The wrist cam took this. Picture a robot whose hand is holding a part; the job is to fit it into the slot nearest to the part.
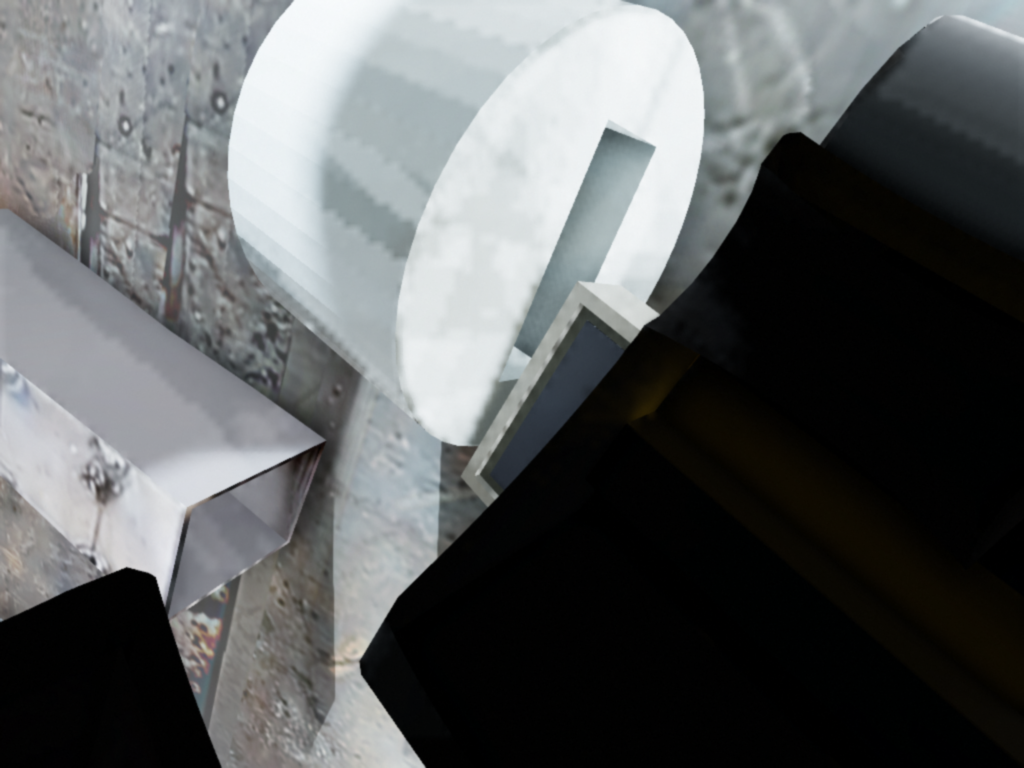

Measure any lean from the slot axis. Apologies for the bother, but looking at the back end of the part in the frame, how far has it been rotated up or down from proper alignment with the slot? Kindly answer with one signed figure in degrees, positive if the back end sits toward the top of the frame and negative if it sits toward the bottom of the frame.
-7°

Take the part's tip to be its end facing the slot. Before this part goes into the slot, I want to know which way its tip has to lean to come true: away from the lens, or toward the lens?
Away from the lens

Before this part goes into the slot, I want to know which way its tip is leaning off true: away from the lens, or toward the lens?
Toward the lens

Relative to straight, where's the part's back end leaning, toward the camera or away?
It's leaning away from the camera.

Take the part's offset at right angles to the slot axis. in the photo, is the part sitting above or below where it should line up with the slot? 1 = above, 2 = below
2

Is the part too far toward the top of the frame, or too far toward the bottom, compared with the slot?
Too far toward the bottom

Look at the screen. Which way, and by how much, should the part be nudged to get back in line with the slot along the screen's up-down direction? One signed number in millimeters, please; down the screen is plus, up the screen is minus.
-19.8 mm
